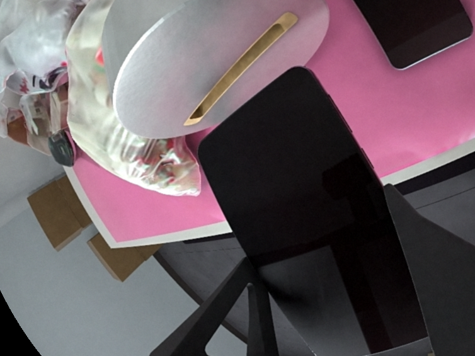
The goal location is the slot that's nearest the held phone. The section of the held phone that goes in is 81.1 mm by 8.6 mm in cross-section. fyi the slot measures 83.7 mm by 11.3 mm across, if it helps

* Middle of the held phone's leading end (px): [243, 106]
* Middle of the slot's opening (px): [230, 77]
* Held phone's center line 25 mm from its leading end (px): [264, 148]
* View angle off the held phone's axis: 65°
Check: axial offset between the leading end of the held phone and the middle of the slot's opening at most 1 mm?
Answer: No
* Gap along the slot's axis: 20.3 mm
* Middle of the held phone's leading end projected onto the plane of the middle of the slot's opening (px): [227, 76]
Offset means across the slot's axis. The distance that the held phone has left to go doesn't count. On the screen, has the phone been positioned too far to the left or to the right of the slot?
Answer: It has been positioned too far to the left.
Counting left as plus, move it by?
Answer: -1.5 mm
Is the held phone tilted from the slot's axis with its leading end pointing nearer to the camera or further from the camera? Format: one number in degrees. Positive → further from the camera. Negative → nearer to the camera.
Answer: 6
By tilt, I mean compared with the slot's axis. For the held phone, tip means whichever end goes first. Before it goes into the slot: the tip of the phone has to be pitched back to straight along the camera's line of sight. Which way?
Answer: Toward the lens
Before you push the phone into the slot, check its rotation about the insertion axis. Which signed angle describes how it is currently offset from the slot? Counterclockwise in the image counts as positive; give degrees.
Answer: -11°
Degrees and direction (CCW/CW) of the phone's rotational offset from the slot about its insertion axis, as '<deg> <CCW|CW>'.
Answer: 11 CW
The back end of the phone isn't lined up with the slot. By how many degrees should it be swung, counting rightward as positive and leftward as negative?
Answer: +3°
